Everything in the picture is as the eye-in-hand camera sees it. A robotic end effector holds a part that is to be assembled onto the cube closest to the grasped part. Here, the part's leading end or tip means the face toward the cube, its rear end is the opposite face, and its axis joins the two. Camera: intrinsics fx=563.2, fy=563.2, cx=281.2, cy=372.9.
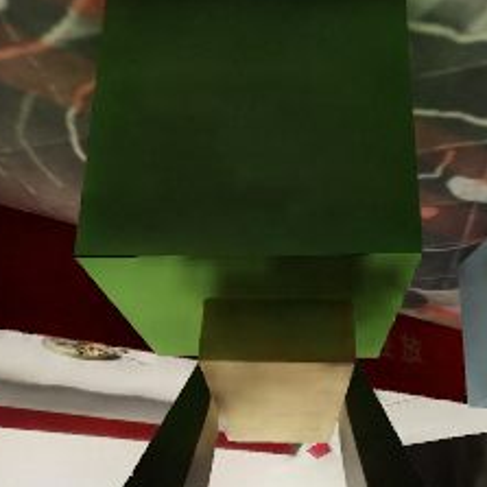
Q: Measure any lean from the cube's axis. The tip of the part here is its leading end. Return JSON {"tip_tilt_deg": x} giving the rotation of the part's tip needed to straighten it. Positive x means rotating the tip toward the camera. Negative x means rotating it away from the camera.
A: {"tip_tilt_deg": 5}
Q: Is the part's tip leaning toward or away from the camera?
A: It's leaning away from the camera.
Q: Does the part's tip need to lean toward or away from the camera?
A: It needs to lean toward the camera.
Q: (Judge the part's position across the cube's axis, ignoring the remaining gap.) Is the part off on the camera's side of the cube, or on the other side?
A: the other side
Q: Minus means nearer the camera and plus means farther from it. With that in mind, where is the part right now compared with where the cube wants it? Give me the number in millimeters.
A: +14.3 mm
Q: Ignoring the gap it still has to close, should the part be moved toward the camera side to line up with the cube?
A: Yes
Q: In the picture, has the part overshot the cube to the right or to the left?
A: It has overshot to the right.
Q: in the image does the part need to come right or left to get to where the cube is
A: left
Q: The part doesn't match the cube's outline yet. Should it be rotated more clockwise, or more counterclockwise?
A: It should be rotated more counterclockwise.
